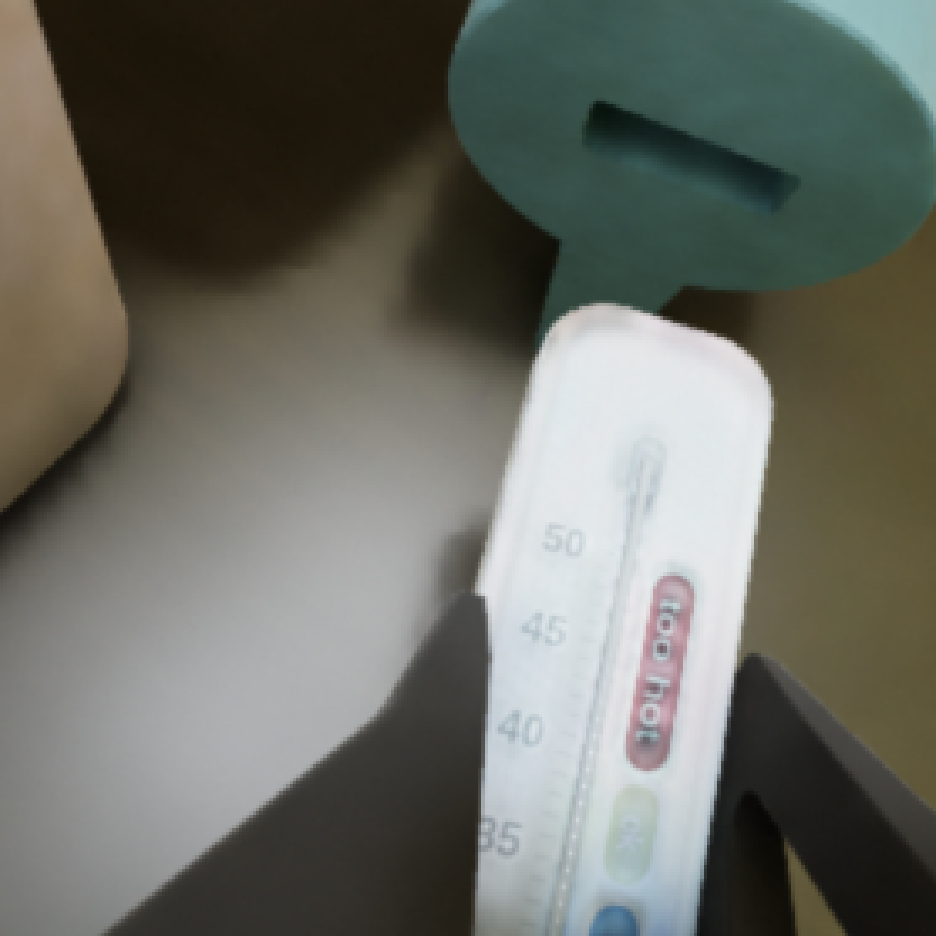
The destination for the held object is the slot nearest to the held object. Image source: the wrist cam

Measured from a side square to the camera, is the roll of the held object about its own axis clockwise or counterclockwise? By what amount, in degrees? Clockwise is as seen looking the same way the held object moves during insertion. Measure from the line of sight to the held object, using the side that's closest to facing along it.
12 deg clockwise

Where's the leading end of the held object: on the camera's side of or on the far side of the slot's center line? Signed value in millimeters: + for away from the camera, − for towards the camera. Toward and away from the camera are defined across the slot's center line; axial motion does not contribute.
-5

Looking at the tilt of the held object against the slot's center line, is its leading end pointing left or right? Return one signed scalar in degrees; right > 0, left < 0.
-1

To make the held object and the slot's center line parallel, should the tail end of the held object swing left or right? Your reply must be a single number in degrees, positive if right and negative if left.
-1

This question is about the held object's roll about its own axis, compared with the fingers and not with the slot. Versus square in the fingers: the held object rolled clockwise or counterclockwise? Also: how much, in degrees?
2 deg counterclockwise

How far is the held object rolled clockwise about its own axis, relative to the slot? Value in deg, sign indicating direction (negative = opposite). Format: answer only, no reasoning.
-1

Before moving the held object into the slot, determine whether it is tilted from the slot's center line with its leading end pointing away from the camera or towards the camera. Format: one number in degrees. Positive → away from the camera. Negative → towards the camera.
2

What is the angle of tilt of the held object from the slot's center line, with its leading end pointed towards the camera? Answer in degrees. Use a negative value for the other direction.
-2

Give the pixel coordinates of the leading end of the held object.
[663, 335]

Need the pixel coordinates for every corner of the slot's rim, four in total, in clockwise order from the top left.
[595, 97], [804, 178], [771, 219], [574, 145]

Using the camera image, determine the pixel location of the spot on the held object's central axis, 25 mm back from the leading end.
[626, 518]

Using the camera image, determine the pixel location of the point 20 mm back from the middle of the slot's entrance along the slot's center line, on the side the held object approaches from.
[659, 281]

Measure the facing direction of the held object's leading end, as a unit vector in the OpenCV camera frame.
[0.17, -0.89, 0.43]

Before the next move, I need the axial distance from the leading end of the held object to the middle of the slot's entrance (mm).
31

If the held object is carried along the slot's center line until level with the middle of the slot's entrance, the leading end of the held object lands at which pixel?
[708, 143]
